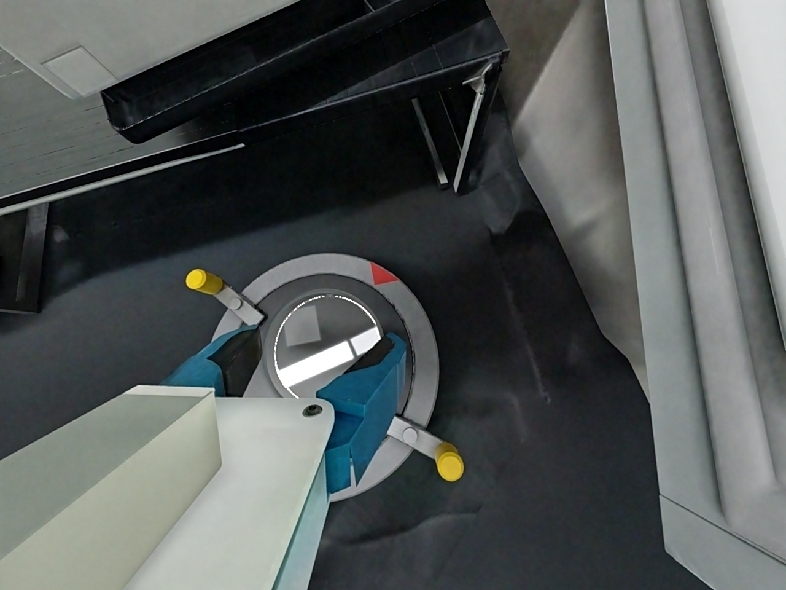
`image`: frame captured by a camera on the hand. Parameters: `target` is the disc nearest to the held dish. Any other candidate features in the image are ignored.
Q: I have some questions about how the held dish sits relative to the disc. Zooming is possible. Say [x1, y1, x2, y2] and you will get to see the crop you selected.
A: [160, 160, 540, 540]
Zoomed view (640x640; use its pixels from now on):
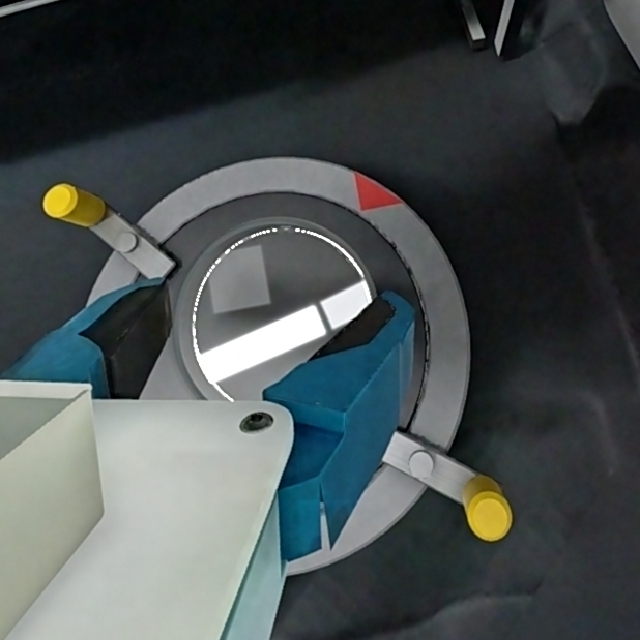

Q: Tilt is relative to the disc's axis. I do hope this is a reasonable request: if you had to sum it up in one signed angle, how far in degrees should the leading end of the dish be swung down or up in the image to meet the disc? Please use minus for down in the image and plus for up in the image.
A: -5°

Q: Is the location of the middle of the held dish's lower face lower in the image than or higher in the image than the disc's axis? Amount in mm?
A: higher, 11.4 mm

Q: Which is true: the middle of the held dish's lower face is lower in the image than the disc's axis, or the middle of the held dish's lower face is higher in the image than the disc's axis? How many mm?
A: higher, 11.4 mm

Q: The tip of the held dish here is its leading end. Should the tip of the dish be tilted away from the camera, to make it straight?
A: Yes

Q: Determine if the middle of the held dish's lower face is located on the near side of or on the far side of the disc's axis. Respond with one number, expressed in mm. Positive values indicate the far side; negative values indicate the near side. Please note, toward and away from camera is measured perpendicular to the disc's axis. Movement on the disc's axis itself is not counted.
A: -16.3

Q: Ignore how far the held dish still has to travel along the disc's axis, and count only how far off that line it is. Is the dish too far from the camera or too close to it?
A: Too close to the camera, by 16.3 mm.

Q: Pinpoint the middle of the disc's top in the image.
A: [267, 343]

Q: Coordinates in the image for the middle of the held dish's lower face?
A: [281, 319]

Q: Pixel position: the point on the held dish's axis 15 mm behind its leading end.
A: [269, 322]

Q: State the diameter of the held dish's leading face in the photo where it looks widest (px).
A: 194 px

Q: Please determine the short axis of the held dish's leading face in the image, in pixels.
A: 183 px

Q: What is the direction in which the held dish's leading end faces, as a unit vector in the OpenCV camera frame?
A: [0.08, 0.14, 0.99]

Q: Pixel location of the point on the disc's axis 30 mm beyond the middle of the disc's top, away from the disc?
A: [244, 345]

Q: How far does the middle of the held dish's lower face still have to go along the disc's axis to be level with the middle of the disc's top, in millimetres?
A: 27.7 mm

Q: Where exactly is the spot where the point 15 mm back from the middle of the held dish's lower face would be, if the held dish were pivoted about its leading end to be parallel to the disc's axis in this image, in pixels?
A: [270, 318]

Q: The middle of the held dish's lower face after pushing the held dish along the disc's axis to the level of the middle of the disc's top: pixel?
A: [297, 320]

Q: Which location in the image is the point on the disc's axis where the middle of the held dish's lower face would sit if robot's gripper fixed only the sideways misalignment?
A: [246, 345]
